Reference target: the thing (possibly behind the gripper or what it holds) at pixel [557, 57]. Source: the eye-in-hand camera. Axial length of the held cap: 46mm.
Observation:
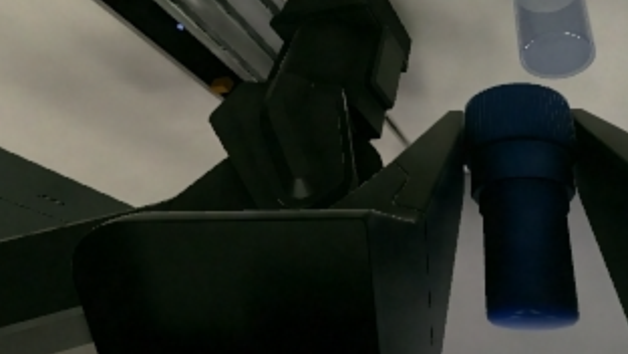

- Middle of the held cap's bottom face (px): (516, 112)
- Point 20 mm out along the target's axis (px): (567, 124)
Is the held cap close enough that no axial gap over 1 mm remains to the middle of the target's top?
No
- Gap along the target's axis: 1.2 cm
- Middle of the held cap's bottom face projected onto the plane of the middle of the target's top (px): (514, 77)
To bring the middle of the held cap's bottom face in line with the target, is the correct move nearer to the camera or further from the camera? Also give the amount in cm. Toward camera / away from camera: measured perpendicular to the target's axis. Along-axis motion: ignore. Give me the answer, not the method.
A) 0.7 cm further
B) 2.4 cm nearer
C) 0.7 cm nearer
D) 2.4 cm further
C
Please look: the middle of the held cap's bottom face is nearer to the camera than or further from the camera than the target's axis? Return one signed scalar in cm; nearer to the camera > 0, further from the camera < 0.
-0.7
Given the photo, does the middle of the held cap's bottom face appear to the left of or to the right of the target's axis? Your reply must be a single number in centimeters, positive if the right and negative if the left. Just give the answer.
-1.2
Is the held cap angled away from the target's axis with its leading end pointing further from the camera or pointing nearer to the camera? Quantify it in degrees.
Nearer, 1 degree
